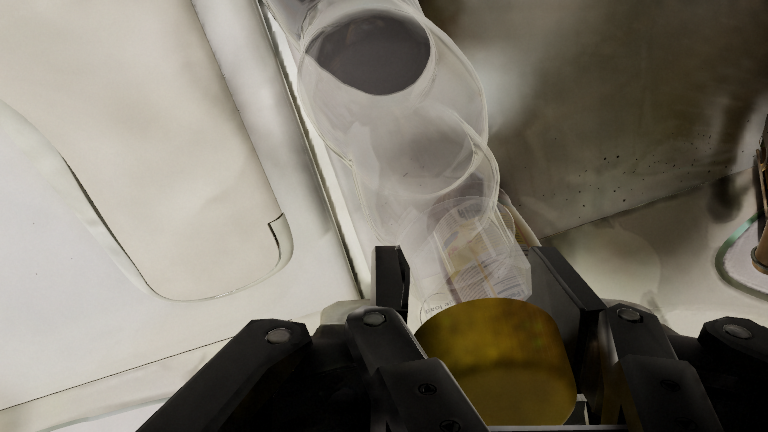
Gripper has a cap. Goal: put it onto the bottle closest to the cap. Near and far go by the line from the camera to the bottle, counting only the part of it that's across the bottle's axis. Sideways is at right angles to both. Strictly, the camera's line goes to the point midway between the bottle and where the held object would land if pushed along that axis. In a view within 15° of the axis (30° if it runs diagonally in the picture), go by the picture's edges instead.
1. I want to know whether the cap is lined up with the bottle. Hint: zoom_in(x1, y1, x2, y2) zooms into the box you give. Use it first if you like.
zoom_in(320, 122, 630, 432)
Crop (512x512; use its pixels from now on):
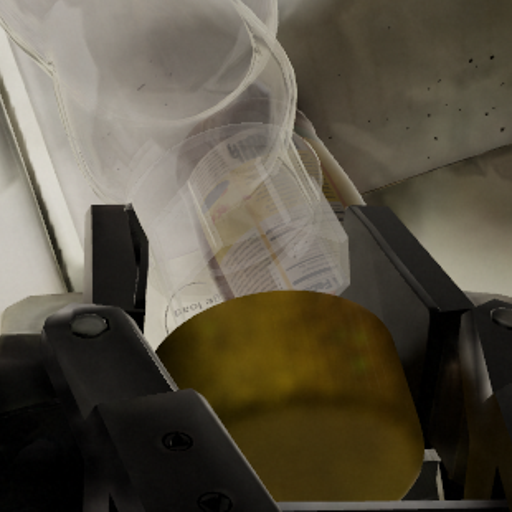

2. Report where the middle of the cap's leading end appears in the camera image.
[269, 373]

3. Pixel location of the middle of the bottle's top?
[262, 289]

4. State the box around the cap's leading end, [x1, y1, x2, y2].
[145, 287, 395, 447]

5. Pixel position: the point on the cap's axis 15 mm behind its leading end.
[289, 467]

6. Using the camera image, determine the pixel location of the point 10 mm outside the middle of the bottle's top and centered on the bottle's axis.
[287, 342]

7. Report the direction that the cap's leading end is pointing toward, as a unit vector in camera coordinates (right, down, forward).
[-0.05, -0.64, 0.77]

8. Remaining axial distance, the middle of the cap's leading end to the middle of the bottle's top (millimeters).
14.0 mm

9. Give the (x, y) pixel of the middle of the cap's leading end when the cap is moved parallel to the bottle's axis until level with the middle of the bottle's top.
[236, 297]

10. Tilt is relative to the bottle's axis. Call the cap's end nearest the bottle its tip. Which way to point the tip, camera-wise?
Toward the camera.

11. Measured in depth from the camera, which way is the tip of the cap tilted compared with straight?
Away from the camera

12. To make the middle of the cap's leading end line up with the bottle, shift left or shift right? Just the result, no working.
right

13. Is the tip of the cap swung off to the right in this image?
Yes.

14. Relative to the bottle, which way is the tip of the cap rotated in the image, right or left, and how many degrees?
Right, 9 degrees
